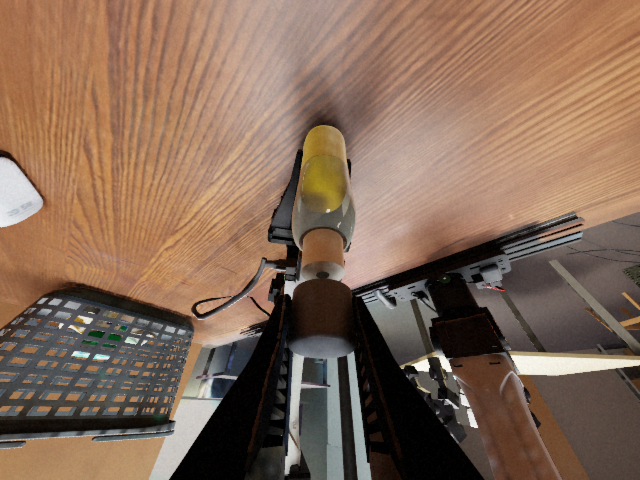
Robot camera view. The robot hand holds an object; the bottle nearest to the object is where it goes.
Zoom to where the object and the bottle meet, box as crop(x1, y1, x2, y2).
crop(220, 210, 390, 380)
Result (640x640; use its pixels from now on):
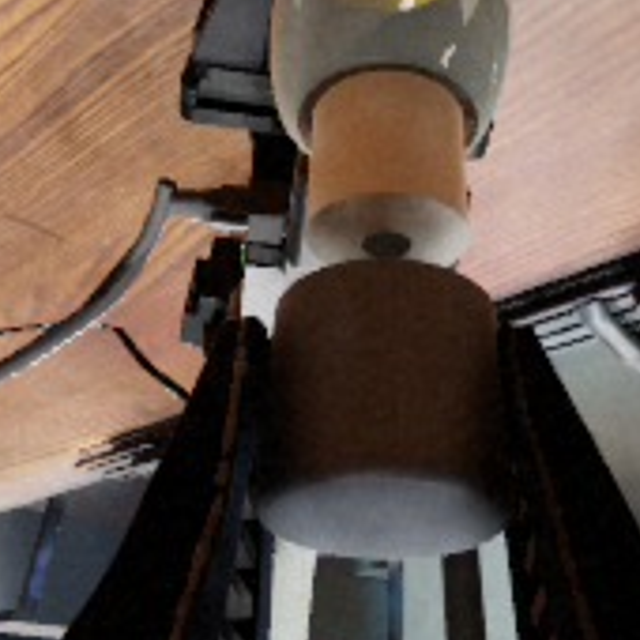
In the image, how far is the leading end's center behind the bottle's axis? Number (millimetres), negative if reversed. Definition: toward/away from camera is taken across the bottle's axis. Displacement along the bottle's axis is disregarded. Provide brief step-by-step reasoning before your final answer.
Leading end at (385,322), bottle at (386,244)
Gap along the axis ≈ 13.4 mm
Pushed straight on, it lands at (386,242)
Its miss has a component of 2.2 px toward the viewer
Scale that way ≈ 3.33 px/mm
Offset = 2.2 / 3.33 = 0.7 mm
=> -0.7
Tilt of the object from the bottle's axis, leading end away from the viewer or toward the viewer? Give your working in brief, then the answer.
If it were straight, the object would be seen about 65° from end-on
It's seen about 60° from end-on
Its back end leans 65 - 60 = 5° toward the viewer, so its leading end points away from the viewer
=> away
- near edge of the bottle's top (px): (387,196)
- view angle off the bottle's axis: 59°
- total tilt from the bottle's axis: 5°
